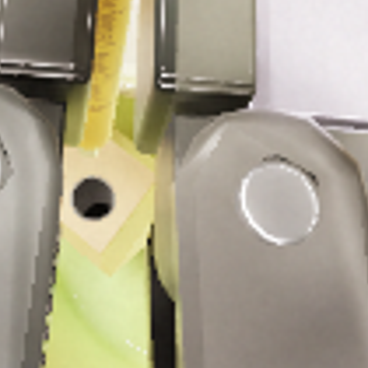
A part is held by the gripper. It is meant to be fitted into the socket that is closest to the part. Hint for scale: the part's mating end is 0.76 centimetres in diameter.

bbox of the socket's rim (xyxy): [72, 178, 113, 219]
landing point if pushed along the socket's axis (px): [96, 174]
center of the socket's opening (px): [92, 198]
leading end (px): [88, 147]
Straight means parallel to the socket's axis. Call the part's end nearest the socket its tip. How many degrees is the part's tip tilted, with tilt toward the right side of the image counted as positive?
-6°
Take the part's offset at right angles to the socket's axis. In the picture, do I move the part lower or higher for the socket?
Move it lower in the picture.
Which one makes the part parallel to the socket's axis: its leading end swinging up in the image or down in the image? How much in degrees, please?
1 deg up
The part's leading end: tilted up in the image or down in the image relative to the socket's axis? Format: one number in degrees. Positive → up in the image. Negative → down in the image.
-1
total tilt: 6 deg
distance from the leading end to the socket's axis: 5.1 mm
